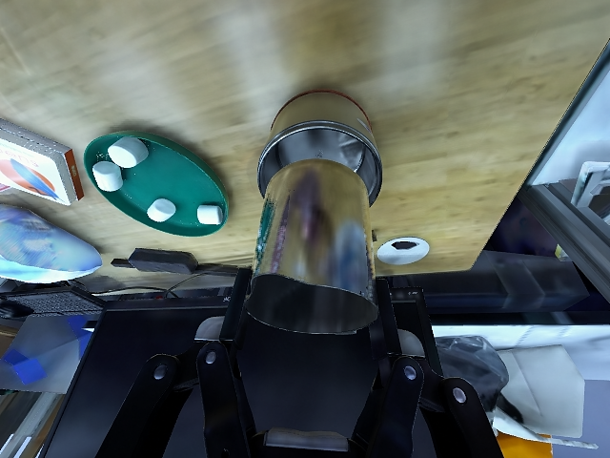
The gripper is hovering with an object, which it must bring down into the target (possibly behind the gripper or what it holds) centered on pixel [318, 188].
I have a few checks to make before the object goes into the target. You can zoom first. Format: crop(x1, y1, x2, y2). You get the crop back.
crop(190, 0, 570, 380)
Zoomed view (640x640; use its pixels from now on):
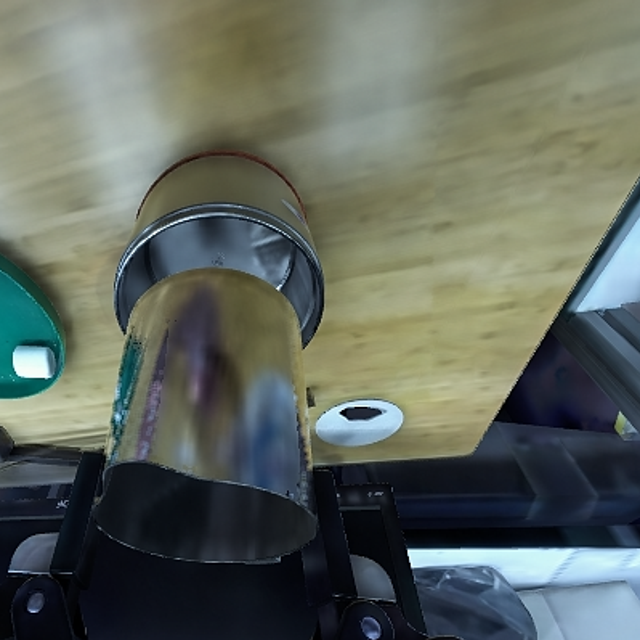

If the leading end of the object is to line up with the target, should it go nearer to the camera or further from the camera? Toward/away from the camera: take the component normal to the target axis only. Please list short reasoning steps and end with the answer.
Leading end at (212, 343), target at (216, 317)
Gap along the axis ≈ 32.8 mm
Pushed straight in, it lands at (214, 300)
Its miss has a component of 16.5 px nearer to the camera
Scale that way ≈ 1.51 px/mm
Offset = 16.5 / 1.51 = 10.9 mm
Final answer: further

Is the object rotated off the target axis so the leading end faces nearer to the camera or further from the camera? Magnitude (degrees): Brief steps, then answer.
If it were straight, the object would be seen about 43° from end-on
It's seen about 42° from end-on
Its back end leans 43 - 42 = 1° nearer to the camera, so its leading end points further from the camera
Final answer: further, 1 deg

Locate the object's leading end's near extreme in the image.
(215, 266)

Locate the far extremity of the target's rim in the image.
(213, 382)

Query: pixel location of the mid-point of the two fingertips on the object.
(206, 454)

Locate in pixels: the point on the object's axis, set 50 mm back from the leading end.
(208, 433)

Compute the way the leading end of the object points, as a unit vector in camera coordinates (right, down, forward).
[0.07, -0.75, 0.65]

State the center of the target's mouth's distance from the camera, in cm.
20.0 cm
